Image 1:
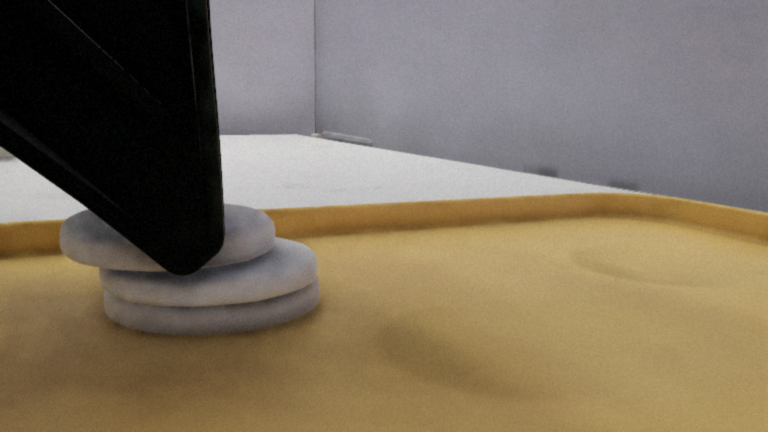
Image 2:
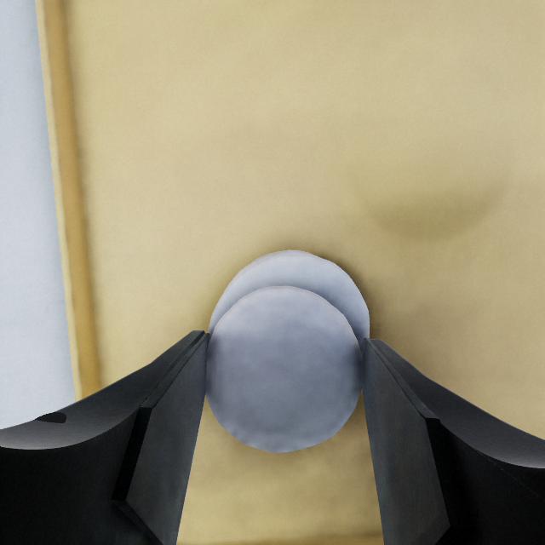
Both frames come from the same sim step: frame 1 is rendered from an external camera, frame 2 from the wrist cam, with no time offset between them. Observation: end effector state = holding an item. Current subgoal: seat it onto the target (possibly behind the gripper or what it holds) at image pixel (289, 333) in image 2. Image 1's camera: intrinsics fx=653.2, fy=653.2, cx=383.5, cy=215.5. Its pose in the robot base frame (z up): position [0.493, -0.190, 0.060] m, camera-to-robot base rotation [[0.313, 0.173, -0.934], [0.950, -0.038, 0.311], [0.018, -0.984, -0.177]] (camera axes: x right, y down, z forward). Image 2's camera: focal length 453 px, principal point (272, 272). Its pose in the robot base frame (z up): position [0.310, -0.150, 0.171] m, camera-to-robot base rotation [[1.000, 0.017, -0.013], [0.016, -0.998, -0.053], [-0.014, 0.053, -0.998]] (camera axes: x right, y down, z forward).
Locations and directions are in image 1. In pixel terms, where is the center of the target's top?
(215, 248)

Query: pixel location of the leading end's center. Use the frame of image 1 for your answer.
(172, 244)

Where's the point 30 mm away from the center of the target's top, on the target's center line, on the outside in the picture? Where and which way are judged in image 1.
(212, 138)

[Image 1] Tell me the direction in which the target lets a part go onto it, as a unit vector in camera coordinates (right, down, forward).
[-0.02, 0.98, 0.18]

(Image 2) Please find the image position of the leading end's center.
(282, 366)

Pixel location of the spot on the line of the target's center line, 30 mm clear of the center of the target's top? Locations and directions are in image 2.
(291, 353)

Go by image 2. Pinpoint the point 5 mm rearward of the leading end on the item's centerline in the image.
(282, 370)

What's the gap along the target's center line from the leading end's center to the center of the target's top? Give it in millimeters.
1.4 mm

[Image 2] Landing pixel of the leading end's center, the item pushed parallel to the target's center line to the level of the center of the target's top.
(282, 365)

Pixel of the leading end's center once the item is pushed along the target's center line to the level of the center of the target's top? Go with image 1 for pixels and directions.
(172, 249)

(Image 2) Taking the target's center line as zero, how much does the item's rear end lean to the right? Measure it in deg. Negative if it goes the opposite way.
+1.5

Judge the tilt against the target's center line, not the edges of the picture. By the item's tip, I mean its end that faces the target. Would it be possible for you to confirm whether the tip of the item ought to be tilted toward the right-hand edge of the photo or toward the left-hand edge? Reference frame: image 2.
It ought to be tilted toward the right-hand edge.

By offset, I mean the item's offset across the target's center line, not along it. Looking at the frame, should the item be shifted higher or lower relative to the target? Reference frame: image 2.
Higher

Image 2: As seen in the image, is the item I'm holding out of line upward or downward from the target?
downward

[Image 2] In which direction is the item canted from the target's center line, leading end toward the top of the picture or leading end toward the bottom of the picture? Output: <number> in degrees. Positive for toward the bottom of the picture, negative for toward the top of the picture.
+1.4

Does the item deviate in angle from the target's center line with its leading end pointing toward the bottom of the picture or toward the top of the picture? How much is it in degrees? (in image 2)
1.4 deg down

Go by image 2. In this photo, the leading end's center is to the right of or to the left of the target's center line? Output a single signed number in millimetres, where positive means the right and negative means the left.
-2.3
